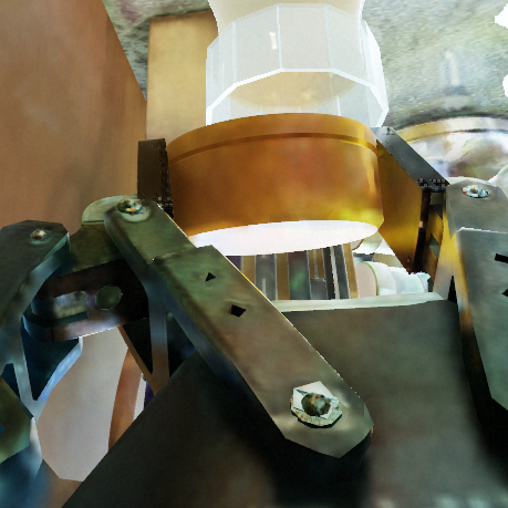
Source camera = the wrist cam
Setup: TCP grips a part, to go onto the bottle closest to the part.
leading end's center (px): [264, 149]
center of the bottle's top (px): [293, 123]
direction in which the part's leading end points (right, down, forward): [-0.05, -0.96, 0.28]
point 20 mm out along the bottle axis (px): [299, 189]
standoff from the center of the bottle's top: 0.0097 m
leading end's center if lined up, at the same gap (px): [296, 154]
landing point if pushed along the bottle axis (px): [263, 117]
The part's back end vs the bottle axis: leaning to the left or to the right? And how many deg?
right, 2°
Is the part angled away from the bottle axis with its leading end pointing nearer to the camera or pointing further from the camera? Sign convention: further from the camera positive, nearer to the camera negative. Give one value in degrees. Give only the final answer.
-13
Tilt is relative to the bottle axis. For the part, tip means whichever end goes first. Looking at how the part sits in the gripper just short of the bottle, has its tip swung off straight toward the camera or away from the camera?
Its tip has swung 13° toward the camera.
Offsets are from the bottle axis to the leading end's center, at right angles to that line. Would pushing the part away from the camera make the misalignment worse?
No
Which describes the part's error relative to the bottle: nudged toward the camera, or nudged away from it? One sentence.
It's nudged toward the camera.
